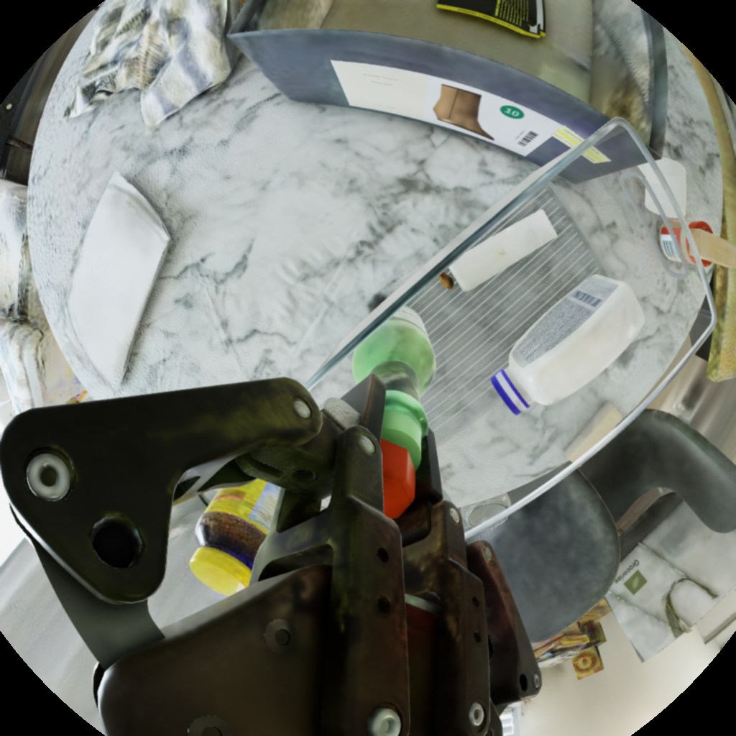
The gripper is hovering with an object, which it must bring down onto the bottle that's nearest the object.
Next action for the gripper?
Tilt the object's rear end 6° toward the camera, pivoting on its leading end. Move the object 2.8 mm right and 3.4 mm toward the camera. Then guide it straight on.

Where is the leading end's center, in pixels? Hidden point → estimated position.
(377, 468)

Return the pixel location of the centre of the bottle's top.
(387, 457)

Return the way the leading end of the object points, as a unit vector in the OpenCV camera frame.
[0.11, -0.43, 0.89]

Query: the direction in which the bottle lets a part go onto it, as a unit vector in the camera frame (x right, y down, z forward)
[0.10, -0.34, 0.94]

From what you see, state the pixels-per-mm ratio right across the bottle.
3.1

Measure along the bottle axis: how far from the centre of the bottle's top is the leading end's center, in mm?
1.5 mm

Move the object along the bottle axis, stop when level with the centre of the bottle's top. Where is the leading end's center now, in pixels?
(377, 465)

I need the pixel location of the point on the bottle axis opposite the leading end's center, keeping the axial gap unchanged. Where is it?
(386, 460)

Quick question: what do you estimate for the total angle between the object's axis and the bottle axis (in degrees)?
6°
